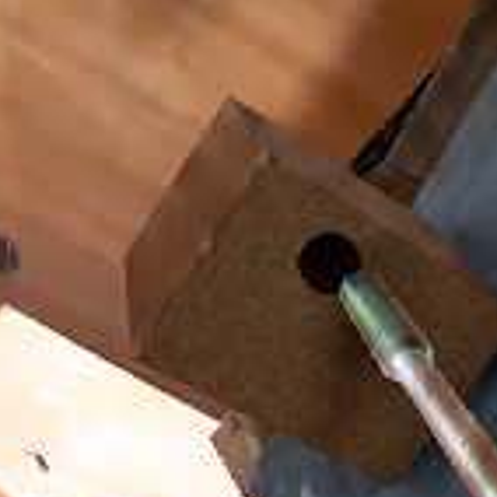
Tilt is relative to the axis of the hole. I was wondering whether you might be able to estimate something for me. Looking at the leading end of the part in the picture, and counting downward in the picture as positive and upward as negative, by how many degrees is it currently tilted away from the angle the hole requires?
+2°
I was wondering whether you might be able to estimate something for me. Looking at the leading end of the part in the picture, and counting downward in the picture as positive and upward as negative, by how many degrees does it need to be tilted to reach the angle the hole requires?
-2°
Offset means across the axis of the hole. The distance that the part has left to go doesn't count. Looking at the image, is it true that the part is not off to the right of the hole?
No
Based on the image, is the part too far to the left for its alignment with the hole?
No
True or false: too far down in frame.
True
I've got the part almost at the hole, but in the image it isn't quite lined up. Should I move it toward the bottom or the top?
top
